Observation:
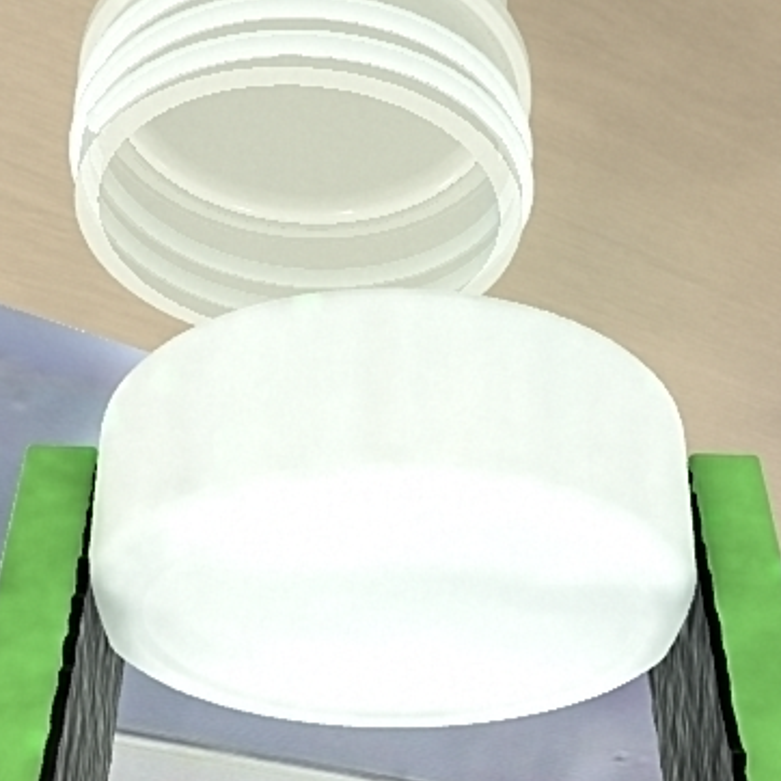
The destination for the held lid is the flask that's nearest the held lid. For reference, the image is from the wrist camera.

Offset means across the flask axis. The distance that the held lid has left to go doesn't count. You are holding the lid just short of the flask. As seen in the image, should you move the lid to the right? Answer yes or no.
No
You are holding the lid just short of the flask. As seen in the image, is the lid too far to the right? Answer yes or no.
Yes
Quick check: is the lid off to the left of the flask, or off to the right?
It's off to the right.
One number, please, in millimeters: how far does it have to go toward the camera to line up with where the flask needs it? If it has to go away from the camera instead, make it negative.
+1.3 mm
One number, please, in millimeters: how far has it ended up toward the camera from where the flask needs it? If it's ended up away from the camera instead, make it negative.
-1.3 mm
